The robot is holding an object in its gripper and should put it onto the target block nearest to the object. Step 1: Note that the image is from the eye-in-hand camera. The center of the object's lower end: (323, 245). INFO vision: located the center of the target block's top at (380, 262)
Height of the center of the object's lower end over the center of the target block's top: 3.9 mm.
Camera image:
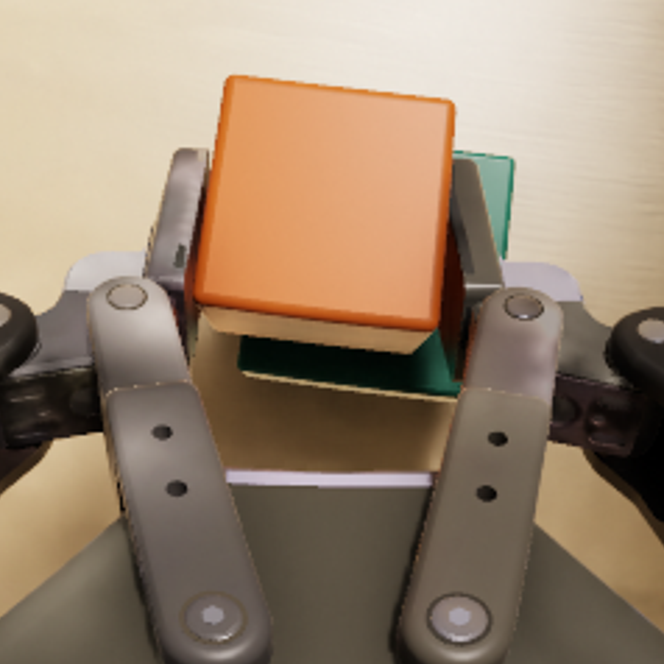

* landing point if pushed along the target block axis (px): (323, 248)
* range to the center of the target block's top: 22.1 cm

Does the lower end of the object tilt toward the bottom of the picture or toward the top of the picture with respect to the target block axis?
down

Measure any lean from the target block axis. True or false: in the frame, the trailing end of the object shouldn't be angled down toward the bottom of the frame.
False

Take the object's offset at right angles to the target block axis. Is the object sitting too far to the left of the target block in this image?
Yes

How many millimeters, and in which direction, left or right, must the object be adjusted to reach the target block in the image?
11 mm, right

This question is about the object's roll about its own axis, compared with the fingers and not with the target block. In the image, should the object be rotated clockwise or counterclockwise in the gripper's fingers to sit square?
counterclockwise

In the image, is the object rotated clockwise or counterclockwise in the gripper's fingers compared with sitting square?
clockwise

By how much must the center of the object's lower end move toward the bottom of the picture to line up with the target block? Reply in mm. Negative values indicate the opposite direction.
3

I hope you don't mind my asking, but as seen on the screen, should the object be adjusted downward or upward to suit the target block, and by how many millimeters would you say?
Downward, 3 mm

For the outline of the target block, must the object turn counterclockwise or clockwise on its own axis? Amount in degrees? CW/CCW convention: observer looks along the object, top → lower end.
clockwise, 1.0°
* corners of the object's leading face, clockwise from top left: (237, 138), (432, 161), (414, 354), (209, 330)
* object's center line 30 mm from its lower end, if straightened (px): (329, 220)
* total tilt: 2.8°
